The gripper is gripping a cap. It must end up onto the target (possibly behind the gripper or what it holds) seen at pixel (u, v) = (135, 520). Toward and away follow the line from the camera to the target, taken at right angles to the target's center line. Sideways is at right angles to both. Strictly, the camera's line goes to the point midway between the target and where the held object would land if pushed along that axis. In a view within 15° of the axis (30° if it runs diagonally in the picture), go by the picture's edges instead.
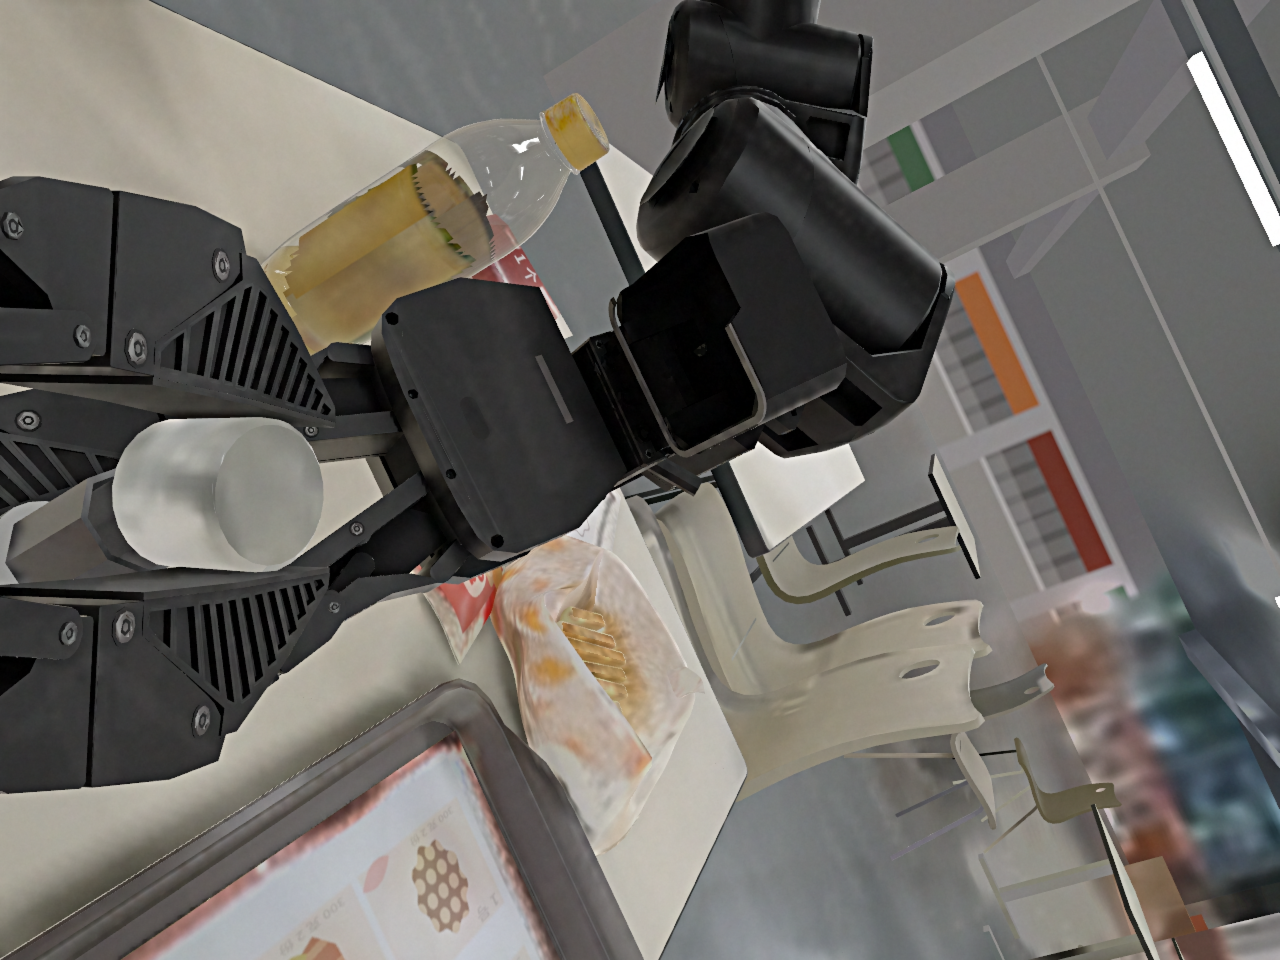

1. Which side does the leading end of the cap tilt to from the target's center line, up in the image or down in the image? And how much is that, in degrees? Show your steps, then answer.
Leading end at (179, 492)
20 mm back along its center line: (251, 494)
If it were straight, that would be at (250, 451)
The difference has a component of 37.5 px down in the image
At about 5.18 px/mm, that's 37.5 / 5.18 = 7.2 mm
Its back end leans asin(7.2 / 20) = 21° that way, so its leading end points up in the image
=> up, 21 degrees

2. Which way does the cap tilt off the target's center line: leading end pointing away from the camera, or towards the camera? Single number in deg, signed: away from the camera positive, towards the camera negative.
15

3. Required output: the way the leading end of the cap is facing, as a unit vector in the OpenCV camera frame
[-0.90, -0.01, 0.43]

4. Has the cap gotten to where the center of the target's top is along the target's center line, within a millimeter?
no

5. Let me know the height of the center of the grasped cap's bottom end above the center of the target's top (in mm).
13.4 mm

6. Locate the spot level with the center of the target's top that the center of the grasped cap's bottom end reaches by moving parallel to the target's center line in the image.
(134, 519)

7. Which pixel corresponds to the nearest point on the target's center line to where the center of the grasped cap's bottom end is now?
(180, 494)
